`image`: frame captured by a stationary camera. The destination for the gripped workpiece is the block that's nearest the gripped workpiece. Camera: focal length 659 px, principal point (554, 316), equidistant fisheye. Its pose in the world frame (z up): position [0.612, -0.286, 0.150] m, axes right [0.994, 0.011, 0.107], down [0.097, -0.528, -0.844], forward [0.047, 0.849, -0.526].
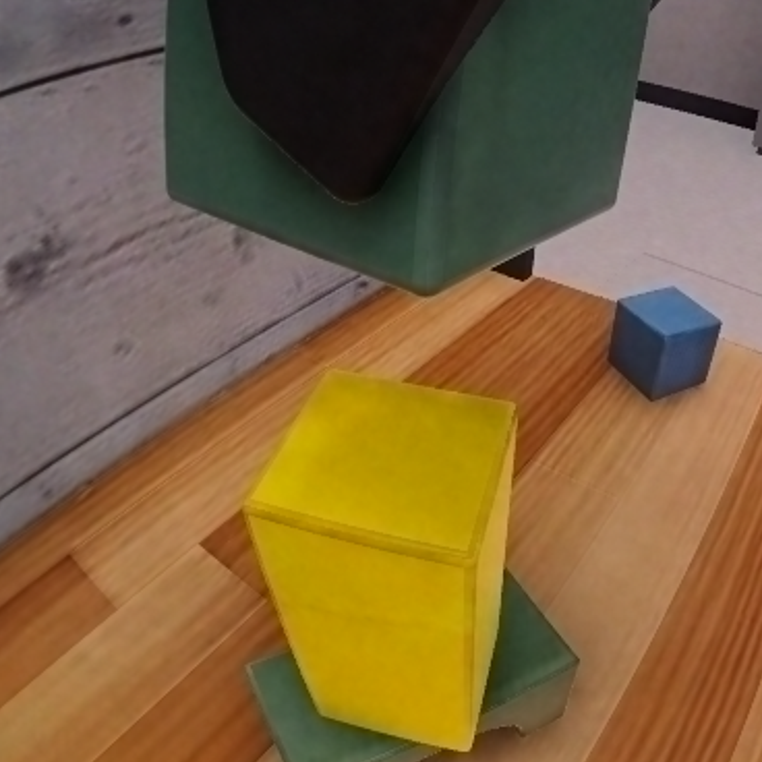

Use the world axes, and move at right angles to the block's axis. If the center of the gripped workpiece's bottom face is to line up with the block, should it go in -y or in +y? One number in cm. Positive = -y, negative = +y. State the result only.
-0.68
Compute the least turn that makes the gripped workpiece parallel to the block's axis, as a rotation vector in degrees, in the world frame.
[6, -2, 0]
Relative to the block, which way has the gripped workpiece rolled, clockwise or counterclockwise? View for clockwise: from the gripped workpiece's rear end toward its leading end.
Clockwise
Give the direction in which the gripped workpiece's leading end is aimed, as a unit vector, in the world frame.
[-0.04, -0.11, -0.99]
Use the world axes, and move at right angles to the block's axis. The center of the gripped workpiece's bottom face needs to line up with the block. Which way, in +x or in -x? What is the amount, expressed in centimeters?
-x, 0.36 cm
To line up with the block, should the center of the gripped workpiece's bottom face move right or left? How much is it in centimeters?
Left, 0.19 cm
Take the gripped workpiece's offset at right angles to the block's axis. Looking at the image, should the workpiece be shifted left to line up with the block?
Yes
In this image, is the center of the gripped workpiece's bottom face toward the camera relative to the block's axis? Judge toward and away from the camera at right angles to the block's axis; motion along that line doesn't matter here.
Yes
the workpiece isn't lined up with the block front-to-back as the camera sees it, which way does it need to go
back, away from the camera
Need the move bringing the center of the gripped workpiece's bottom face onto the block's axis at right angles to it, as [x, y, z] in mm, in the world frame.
[-3.6, 6.8, 0.0]
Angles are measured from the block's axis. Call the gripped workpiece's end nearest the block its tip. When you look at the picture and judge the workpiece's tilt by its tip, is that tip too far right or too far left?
The tip is too far left.
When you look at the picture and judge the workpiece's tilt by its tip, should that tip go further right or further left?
The tip should go further right.
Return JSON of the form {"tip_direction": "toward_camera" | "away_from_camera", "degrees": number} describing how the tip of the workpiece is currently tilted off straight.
{"tip_direction": "toward_camera", "degrees": 6}
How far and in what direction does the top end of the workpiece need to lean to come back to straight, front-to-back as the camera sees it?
6° toward the camera
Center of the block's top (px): (388, 449)
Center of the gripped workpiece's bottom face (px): (397, 203)
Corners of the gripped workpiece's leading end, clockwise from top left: (161, 202), (384, 150), (618, 212), (427, 309)
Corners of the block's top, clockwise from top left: (327, 364), (519, 399), (475, 562), (236, 504)
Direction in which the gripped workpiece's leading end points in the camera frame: [-0.14, 0.89, 0.43]
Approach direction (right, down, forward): [-0.11, 0.84, 0.53]
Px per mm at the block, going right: 7.9
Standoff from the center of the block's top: 3.57 cm
